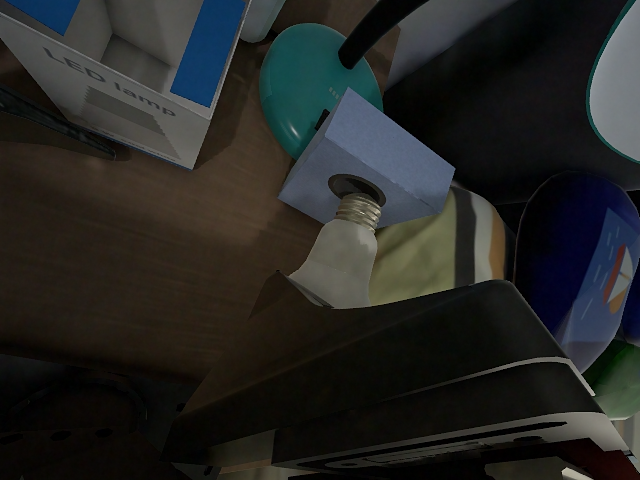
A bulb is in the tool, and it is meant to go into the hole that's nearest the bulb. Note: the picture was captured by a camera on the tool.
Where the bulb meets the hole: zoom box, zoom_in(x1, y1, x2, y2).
zoom_in(260, 120, 450, 310)
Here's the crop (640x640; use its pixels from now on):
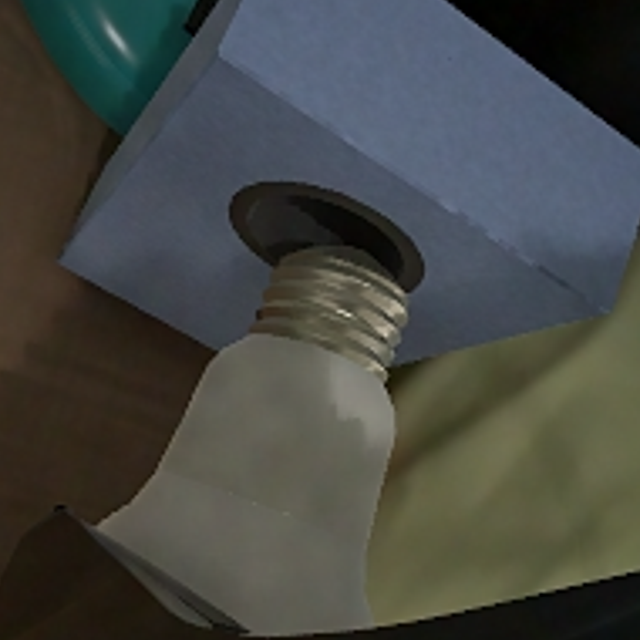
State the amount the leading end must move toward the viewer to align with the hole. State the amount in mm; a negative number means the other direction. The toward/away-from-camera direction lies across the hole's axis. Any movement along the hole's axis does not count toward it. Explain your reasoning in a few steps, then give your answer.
Leading end at [353, 255], hole at [323, 245]
Gap along the axis ≈ 1.0 mm
Pushed straight in, it lands at [355, 251]
Its miss has a component of 6.2 px toward the viewer
Scale that way ≈ 2.57 px/mm
Offset = 6.2 / 2.57 = 2.4 mm
Final answer: -2.4
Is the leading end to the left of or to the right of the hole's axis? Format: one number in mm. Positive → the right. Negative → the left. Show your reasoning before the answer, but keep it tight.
Leading end at [353, 255], hole at [323, 245]
Gap along the axis ≈ 1.0 mm
Pushed straight in, it lands at [355, 251]
Its miss has a component of 31.5 px to the right
Scale that way ≈ 5.47 px/mm
Offset = 31.5 / 5.47 = 5.8 mm
Final answer: +5.8
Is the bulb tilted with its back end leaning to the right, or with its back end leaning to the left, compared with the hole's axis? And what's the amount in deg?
2° right
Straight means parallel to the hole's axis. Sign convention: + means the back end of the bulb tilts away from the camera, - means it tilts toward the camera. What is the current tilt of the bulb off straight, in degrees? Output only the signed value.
+6
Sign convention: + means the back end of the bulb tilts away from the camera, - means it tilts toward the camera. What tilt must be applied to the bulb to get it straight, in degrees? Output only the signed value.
-6
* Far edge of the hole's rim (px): [311, 278]
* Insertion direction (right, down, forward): [0.39, -0.89, 0.24]
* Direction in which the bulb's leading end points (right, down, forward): [0.36, -0.92, 0.14]
